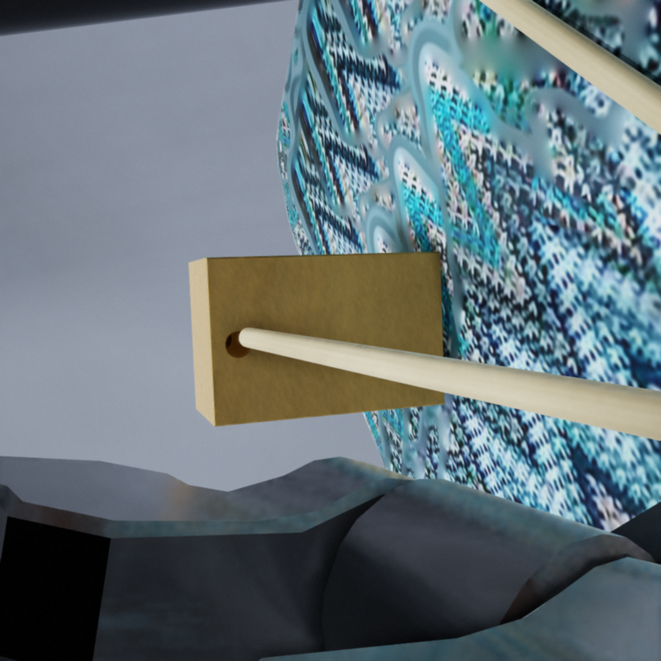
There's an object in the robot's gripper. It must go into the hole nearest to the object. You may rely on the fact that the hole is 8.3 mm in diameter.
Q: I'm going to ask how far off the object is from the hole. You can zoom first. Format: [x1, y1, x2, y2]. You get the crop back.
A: [200, 280, 310, 390]
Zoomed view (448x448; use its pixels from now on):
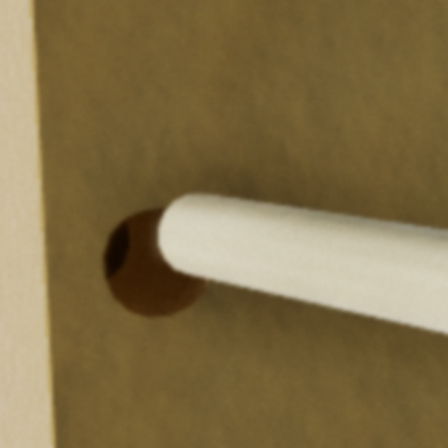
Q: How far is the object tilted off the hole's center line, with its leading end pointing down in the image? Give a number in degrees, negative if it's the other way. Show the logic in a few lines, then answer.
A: Leading end at (190, 232)
30 mm back along its center line: (374, 268)
If it were straight, that would be at (289, 258)
The difference has a component of 12.5 px down in the image
At about 15.39 px/mm, that's 12.5 / 15.39 = 0.8 mm
Its back end leans asin(0.8 / 30) = 2° that way, so its leading end points up in the image
Answer: -2
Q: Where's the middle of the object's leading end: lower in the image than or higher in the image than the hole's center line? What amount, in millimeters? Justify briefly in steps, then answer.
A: Leading end at (190, 232), hole at (157, 262)
Gap along the axis ≈ 9.7 mm
Pushed straight in, it lands at (163, 226)
Its miss has a component of 36.6 px up in the image
Scale that way ≈ 13.02 px/mm
Offset = 36.6 / 13.02 = 2.8 mm
Answer: Higher, 2.8 mm
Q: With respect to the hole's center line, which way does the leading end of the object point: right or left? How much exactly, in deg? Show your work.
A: Leading end at (190, 232)
30 mm back along its center line: (374, 268)
If it were straight, that would be at (289, 258)
The difference has a component of 87.7 px right
At about 14.95 px/mm, that's 87.7 / 14.95 = 5.9 mm
Its back end leans asin(5.9 / 30) = 11° that way, so its leading end points left
Answer: Left, 11°
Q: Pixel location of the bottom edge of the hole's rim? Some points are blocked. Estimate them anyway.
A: (157, 318)
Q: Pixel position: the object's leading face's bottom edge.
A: (190, 273)
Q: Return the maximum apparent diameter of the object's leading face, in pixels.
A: 81 px
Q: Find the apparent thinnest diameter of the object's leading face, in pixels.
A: 73 px
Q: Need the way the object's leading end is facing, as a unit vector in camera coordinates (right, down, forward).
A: [-0.50, -0.07, 0.86]
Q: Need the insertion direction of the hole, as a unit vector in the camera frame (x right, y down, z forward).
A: [-0.32, -0.05, 0.95]
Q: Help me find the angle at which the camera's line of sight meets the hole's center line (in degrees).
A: 12°
